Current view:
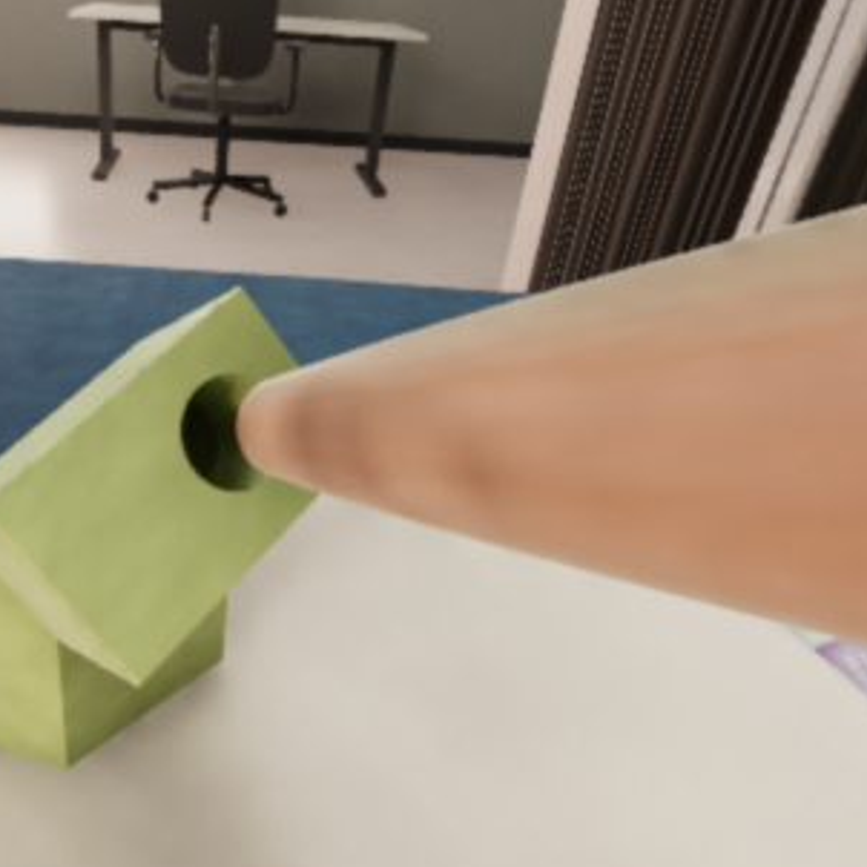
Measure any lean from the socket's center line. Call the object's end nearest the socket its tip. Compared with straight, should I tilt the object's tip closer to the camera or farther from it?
Closer to the camera.

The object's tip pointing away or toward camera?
away

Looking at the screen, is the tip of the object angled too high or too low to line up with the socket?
Too high
